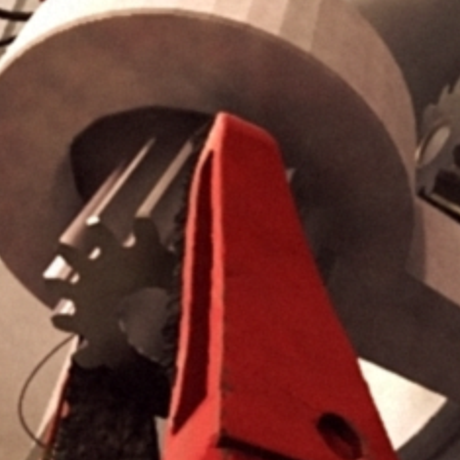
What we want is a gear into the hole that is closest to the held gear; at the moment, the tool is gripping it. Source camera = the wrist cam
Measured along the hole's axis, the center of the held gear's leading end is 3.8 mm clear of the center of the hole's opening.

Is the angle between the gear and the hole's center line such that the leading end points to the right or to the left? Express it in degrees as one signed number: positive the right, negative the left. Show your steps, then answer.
Leading end at [217, 236]
10 mm back along its center line: [198, 269]
If it were straight, that would be at [206, 274]
The difference has a component of 9.4 px to the left
At about 6.01 px/mm, that's 9.4 / 6.01 = 1.6 mm
Its tail end leans asin(1.6 / 10) = 9° that way, so its leading end points to the right
Answer: +9
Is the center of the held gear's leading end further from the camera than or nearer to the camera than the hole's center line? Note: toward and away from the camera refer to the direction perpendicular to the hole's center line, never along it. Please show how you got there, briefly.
Leading end at [217, 236], hole at [176, 218]
Gap along the axis ≈ 3.8 mm
Pushed straight in, it lands at [221, 222]
Its miss has a component of 9.4 px nearer to the camera
Scale that way ≈ 4.17 px/mm
Offset = 9.4 / 4.17 = 2.3 mm
Answer: Nearer
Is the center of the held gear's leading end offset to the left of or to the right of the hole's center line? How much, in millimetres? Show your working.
Leading end at [217, 236], hole at [176, 218]
Gap along the axis ≈ 3.8 mm
Pushed straight in, it lands at [221, 222]
Its miss has a component of 44.2 px to the right
Scale that way ≈ 5.58 px/mm
Offset = 44.2 / 5.58 = 7.9 mm
Answer: Right, 7.9 mm
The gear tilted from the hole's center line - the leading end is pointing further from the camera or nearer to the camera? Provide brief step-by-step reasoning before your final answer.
If it were straight, the gear would be seen about 42° from end-on
It's seen about 40° from end-on
Its tail end leans 42 - 40 = 2° nearer to the camera, so its leading end points further from the camera
Answer: Further
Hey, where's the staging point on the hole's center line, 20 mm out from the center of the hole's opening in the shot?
[150, 295]
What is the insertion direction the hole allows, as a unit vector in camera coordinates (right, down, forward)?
[0.24, -0.64, 0.73]
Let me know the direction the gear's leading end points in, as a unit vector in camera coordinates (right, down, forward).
[0.38, -0.56, 0.74]
